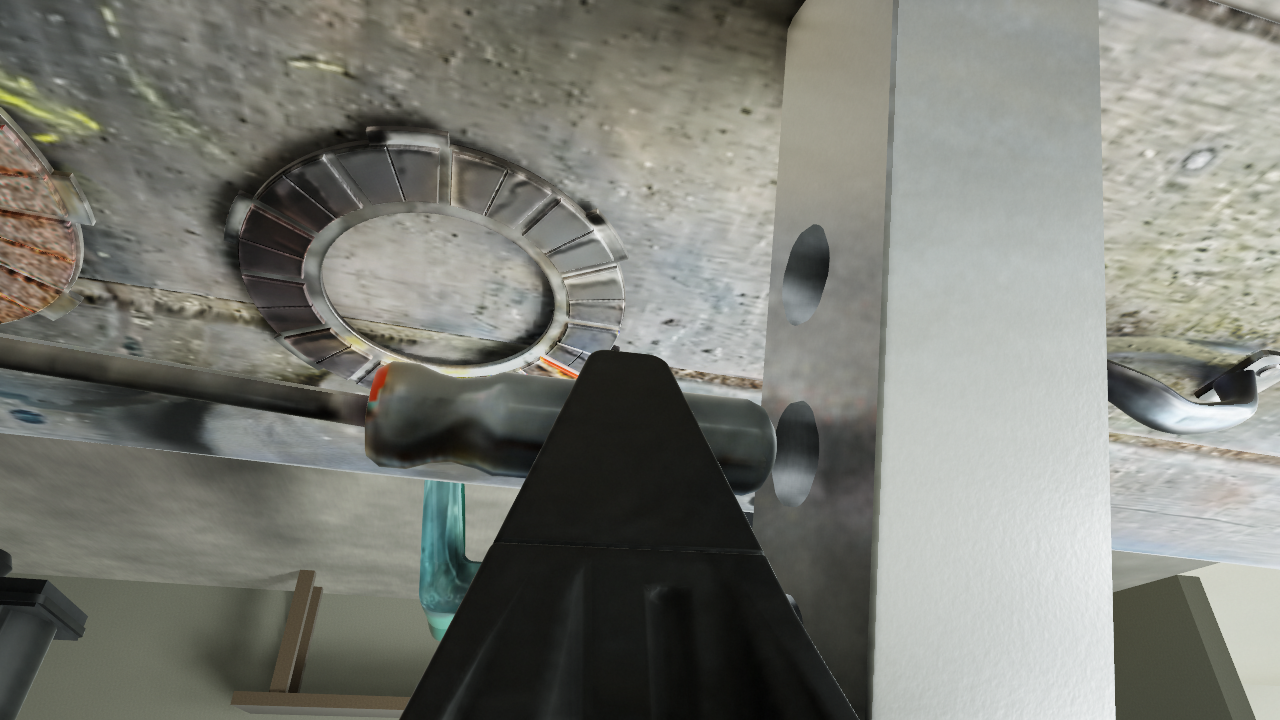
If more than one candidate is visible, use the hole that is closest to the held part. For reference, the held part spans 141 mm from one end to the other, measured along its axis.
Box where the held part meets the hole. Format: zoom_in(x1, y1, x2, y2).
zoom_in(430, 190, 880, 640)
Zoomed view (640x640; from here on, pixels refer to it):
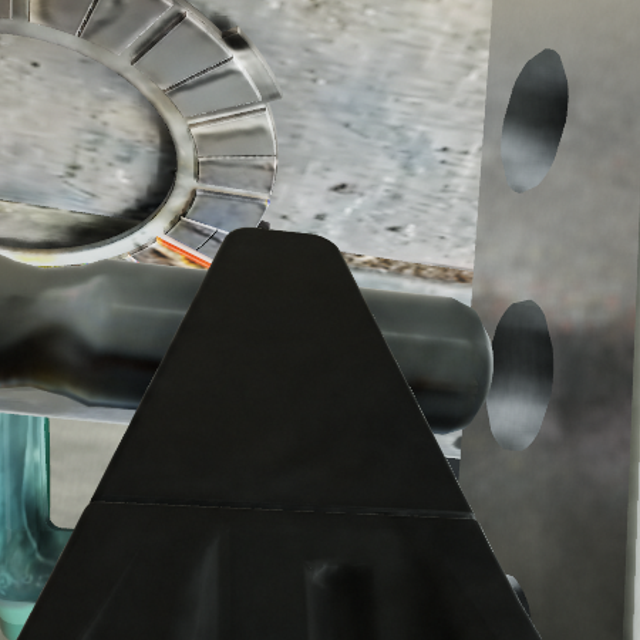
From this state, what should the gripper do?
Shift the held part 3.8 mm towards the camera. Then slide it straight in.
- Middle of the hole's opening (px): (516, 374)
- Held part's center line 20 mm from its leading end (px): (295, 348)
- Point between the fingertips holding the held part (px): (252, 283)
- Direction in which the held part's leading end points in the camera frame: [0.97, 0.14, 0.20]
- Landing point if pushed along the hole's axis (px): (500, 374)
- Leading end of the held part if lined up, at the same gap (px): (492, 371)
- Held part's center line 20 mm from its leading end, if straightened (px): (296, 349)
